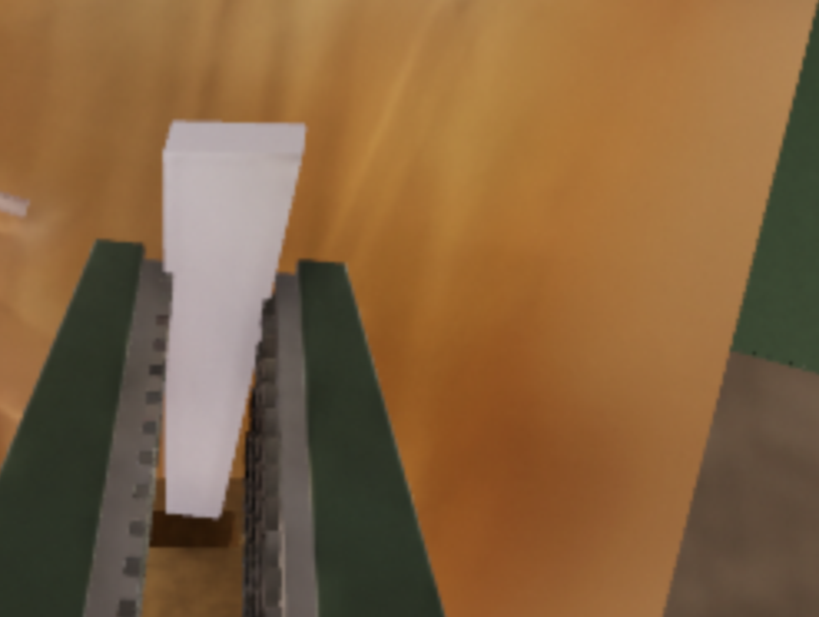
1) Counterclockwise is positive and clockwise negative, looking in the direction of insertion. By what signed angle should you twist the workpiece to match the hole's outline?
+12°
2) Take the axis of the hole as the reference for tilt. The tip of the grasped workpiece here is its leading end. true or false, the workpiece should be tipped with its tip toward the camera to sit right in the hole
true
